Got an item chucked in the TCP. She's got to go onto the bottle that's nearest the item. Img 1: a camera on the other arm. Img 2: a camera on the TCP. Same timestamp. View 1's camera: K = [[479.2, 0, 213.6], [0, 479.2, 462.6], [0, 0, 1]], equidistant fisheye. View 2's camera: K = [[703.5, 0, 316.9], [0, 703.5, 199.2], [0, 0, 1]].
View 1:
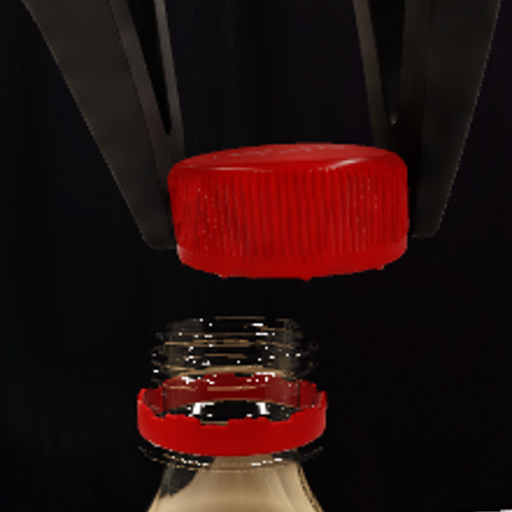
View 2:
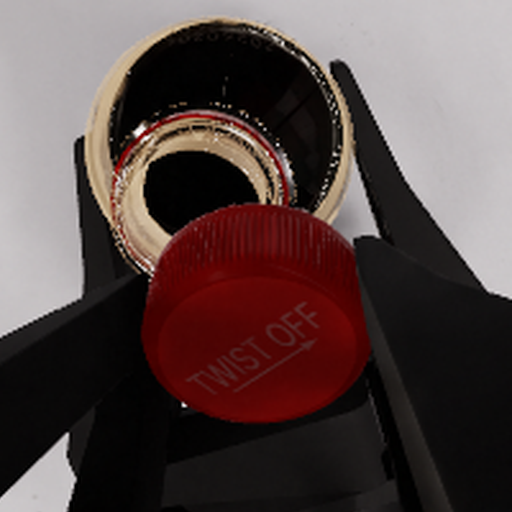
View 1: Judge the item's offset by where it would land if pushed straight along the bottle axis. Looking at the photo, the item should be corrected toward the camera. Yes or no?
No

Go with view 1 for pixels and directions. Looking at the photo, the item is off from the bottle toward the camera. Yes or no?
Yes

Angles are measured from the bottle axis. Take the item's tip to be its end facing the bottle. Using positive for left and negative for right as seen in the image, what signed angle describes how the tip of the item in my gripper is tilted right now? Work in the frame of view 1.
-4°

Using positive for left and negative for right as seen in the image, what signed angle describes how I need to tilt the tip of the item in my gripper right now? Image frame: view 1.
4°

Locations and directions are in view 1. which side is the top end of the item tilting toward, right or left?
left

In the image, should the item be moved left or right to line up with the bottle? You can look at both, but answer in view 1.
Left

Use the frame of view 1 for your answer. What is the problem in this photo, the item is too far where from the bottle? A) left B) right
B

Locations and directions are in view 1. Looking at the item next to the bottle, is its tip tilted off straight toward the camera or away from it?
Its tip is tilted off away from the camera.

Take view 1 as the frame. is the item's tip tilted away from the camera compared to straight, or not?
yes
